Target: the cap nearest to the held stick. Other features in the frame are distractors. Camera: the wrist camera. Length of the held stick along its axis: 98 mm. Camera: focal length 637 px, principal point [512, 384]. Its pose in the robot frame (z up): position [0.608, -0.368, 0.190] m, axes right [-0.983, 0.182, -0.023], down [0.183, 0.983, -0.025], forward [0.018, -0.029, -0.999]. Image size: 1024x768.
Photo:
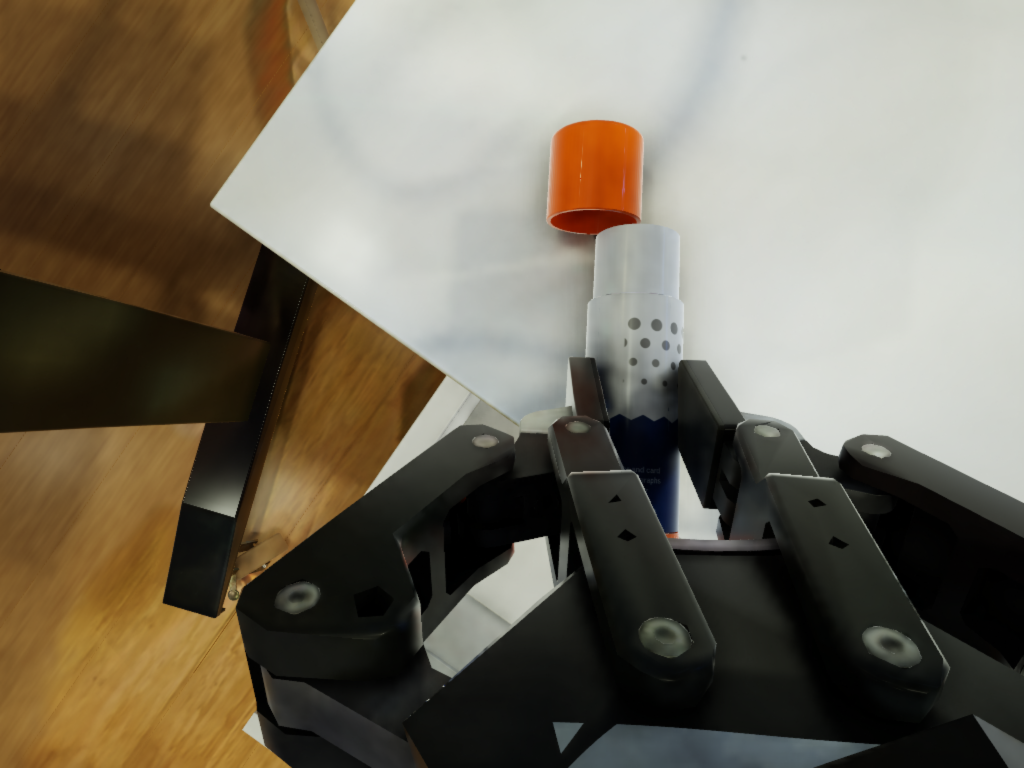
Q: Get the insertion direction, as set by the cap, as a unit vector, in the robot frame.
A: [-0.23, -0.97, 0.00]

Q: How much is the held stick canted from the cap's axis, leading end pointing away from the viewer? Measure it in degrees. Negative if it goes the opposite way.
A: 6

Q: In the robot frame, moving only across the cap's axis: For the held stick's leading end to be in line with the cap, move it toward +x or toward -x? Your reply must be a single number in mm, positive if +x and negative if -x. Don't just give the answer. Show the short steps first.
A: Move to the right ≈ -12.8 mm, along [-0.97, 0.23, 0.12]
Move away from the viewer ≈ 0.4 mm, along [-0.12, 0.03, -0.99]
x: -12.8 × -0.97 + 0.4 × -0.12 = 12.4 mm
So: 12.4

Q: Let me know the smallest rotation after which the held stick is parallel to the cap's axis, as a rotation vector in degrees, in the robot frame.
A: [-6, 1, 0]

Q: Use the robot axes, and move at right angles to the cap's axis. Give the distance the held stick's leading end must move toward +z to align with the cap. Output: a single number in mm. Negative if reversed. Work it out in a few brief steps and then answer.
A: Move to the right ≈ -12.8 mm, along [-0.97, 0.23, 0.12]
Move away from the viewer ≈ 0.4 mm, along [-0.12, 0.03, -0.99]
z: -12.8 × 0.12 + 0.4 × -0.99 = -1.9 mm
So: -1.9
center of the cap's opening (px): [593, 222]
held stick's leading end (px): [637, 239]
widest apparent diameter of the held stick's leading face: 84 px
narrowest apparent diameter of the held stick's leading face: 29 px
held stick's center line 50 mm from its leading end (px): [631, 414]
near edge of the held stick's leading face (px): [639, 223]
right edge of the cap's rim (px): [637, 222]
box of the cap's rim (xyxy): [550, 209, 636, 233]
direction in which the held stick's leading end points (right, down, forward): [0.06, -0.99, 0.13]
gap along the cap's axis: 4.8 mm
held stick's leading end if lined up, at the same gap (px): [592, 239]
